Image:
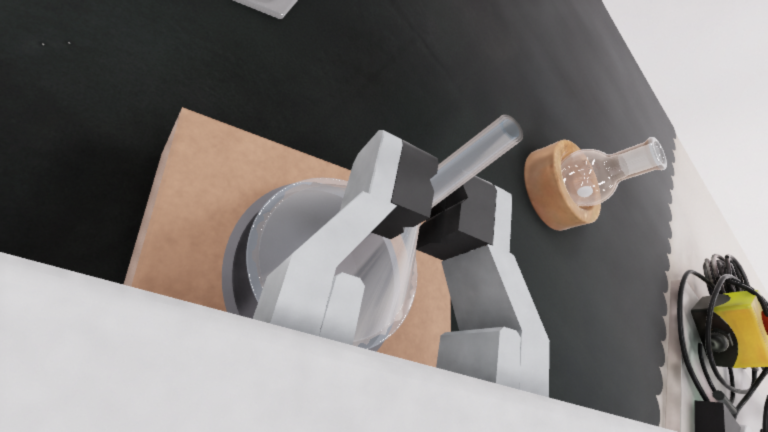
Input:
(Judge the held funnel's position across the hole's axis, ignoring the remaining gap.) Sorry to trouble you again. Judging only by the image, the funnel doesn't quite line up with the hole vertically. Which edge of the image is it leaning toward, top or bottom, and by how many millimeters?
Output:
Top, 4.0 mm
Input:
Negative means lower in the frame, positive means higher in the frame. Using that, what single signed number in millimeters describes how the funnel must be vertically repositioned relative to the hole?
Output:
-4.0 mm
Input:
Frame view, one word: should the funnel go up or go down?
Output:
down
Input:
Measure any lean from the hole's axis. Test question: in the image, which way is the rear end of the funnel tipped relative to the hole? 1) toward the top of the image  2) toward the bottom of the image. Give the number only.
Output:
1
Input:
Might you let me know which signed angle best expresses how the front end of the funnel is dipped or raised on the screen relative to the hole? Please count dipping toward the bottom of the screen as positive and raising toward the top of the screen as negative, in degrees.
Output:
+9°
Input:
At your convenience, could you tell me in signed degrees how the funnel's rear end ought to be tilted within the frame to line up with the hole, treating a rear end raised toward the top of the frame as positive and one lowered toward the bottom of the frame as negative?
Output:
-9°
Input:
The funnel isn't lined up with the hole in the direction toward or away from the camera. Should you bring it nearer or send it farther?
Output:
Farther
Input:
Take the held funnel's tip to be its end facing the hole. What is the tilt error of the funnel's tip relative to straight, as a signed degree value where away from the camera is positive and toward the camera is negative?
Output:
+6°
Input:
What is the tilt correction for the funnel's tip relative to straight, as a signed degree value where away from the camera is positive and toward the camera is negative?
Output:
-6°
